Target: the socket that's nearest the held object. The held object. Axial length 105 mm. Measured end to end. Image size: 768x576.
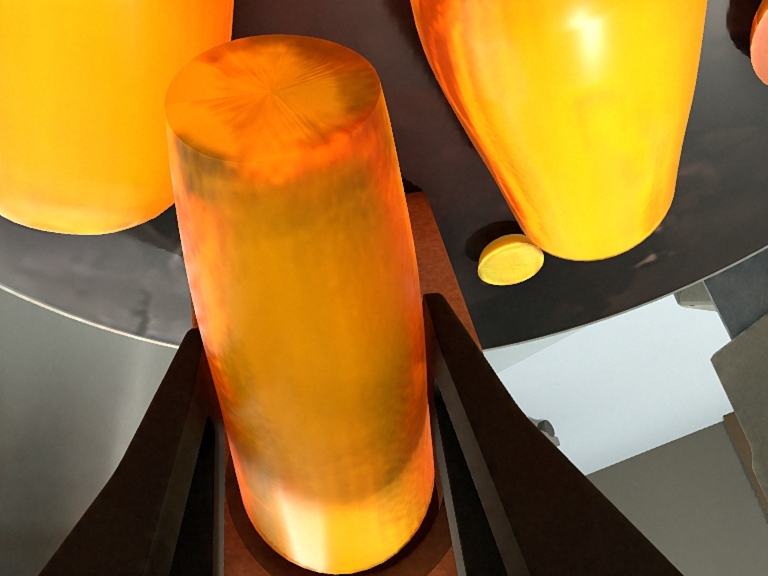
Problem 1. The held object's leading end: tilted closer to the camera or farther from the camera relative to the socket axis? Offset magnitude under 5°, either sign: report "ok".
ok
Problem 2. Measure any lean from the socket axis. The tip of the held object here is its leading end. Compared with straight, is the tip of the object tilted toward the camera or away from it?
The tip is tilted 2.0° toward the camera.
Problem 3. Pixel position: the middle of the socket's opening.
[347, 473]
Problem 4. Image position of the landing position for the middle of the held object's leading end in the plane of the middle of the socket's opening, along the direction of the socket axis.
[337, 476]
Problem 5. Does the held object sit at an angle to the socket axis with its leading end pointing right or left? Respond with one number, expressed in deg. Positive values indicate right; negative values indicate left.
0.5
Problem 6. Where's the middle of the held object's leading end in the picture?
[337, 473]
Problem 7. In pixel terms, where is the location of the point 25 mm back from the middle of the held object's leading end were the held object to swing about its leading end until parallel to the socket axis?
[330, 426]
